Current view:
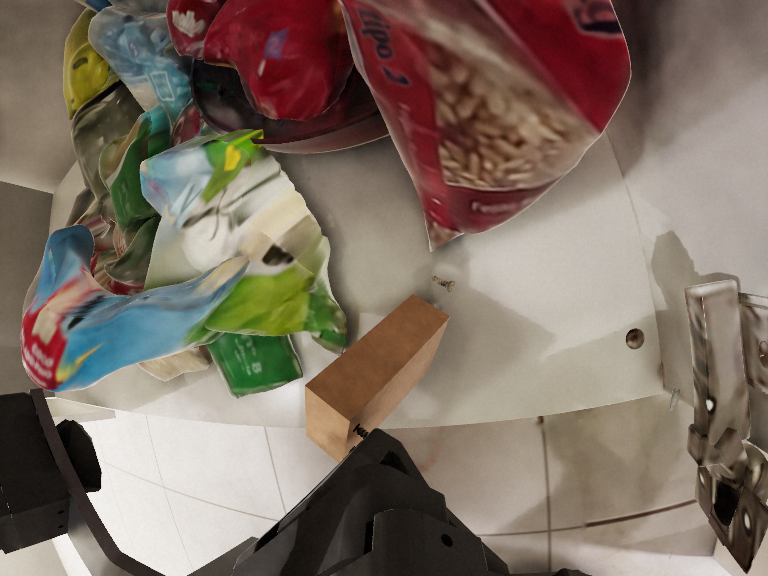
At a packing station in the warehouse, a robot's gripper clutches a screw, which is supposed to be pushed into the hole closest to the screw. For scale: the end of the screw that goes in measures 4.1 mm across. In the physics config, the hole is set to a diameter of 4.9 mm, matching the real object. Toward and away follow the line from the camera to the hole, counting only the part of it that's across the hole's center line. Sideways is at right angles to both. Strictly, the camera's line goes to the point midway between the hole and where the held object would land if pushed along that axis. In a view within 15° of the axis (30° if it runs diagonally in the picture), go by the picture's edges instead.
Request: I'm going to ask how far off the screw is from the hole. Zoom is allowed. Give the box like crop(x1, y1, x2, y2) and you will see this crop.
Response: crop(300, 380, 400, 480)
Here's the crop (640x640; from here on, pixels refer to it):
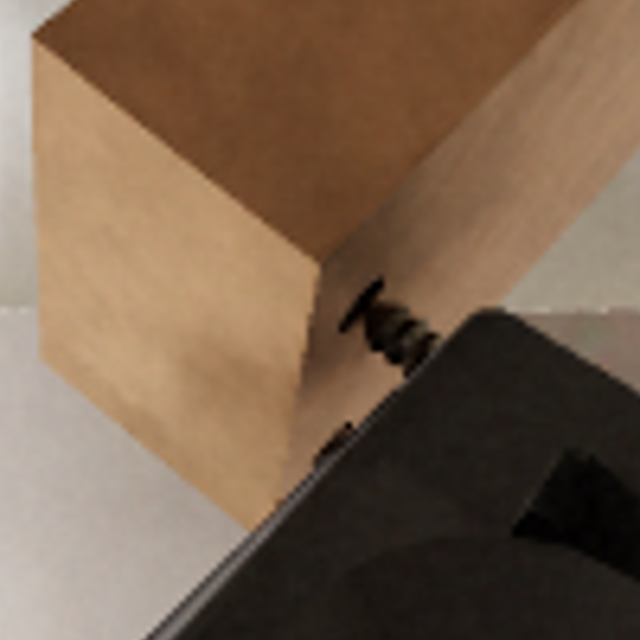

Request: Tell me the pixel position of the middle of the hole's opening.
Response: (362, 305)

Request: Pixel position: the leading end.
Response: (367, 310)

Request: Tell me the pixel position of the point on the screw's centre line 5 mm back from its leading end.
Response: (422, 354)

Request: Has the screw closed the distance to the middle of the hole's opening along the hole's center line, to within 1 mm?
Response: Yes

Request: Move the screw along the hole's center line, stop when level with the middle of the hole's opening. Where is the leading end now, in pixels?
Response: (365, 309)

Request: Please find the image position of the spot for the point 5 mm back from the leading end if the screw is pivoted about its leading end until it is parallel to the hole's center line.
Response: (424, 353)

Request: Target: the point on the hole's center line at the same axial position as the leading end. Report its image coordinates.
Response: (363, 306)

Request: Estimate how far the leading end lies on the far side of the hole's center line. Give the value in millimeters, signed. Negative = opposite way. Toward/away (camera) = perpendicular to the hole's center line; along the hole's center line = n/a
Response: 1.6

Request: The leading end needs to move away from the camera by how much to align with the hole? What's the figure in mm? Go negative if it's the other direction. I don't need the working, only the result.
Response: -1.6

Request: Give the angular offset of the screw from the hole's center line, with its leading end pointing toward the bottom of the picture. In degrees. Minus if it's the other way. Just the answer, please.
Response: -1

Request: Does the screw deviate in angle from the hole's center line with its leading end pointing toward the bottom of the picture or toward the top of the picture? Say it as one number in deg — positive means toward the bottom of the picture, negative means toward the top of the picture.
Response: -1
